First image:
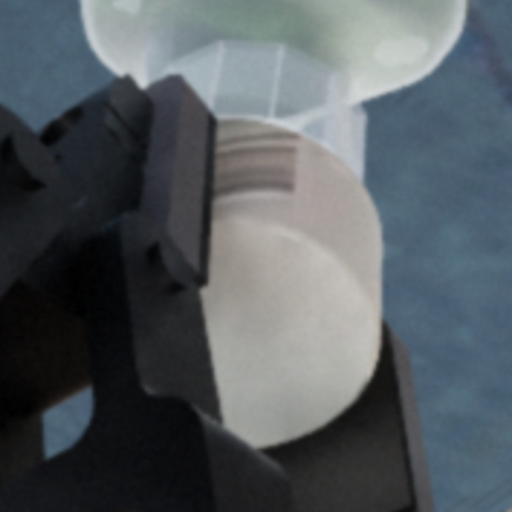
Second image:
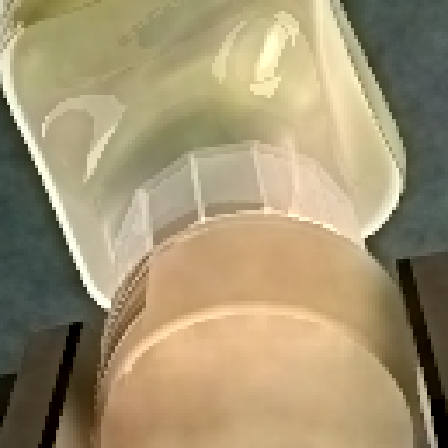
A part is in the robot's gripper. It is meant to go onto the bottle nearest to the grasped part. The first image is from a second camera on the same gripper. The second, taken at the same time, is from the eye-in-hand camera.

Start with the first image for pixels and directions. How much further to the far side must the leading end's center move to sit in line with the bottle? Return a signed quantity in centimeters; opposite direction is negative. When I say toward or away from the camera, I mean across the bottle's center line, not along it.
0.0
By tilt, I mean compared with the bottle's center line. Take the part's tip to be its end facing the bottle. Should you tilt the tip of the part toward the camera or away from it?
toward
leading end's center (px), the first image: [234, 245]
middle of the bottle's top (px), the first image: [241, 207]
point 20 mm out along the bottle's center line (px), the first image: [223, 317]
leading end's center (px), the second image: [258, 354]
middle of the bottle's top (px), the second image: [250, 318]
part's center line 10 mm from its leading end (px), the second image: [257, 399]
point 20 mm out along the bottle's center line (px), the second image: [269, 420]
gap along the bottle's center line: 0.7 cm
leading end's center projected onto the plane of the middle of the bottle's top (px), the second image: [252, 320]
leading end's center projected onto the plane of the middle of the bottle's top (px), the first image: [240, 208]
